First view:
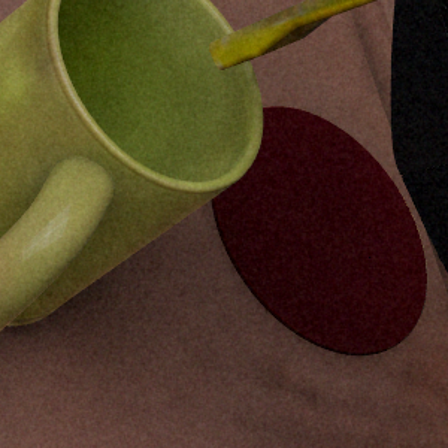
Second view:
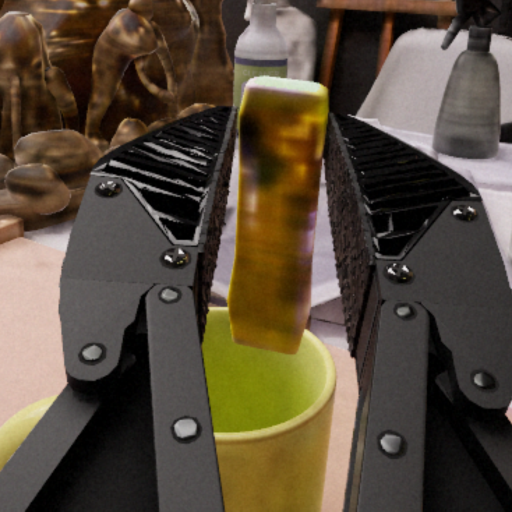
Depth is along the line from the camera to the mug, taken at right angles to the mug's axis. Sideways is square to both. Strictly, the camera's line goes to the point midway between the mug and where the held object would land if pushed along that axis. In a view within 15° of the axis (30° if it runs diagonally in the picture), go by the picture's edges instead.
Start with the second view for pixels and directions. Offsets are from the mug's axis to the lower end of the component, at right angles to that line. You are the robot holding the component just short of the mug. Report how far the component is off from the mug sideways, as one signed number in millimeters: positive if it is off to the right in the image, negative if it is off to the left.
+13.9 mm
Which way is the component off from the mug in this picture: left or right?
right
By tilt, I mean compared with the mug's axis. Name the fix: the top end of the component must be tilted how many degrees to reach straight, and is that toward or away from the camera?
12 degrees away from the camera
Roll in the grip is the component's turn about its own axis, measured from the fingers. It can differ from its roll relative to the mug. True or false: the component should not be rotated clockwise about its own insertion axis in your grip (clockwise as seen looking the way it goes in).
True
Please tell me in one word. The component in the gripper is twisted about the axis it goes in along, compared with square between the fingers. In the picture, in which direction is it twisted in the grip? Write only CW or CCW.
CW
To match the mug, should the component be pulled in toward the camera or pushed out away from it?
Pushed out
